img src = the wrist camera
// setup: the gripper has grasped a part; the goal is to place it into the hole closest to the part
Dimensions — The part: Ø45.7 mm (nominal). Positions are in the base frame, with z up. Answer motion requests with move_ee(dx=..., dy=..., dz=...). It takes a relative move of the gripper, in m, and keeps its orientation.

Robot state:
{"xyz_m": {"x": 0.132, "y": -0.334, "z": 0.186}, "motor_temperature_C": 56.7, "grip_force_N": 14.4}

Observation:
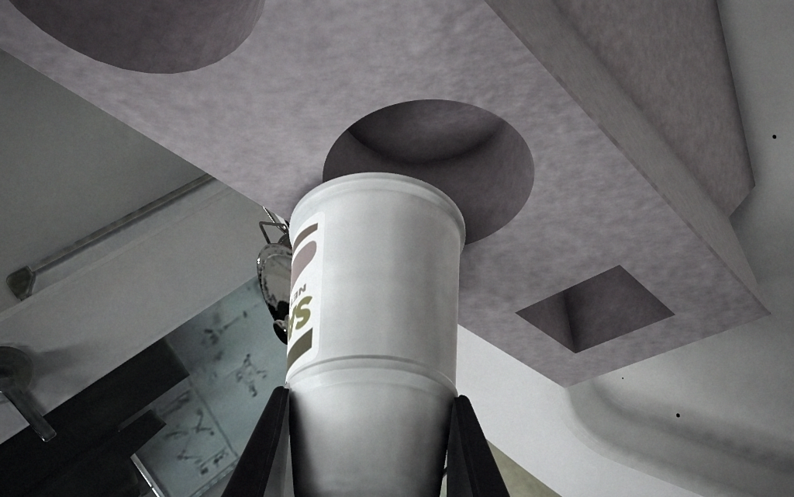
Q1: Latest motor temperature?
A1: 56.7 C
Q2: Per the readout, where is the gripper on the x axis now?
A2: 0.132
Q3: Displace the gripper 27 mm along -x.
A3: move_ee(dx=-0.027, dy=0.000, dz=0.000)
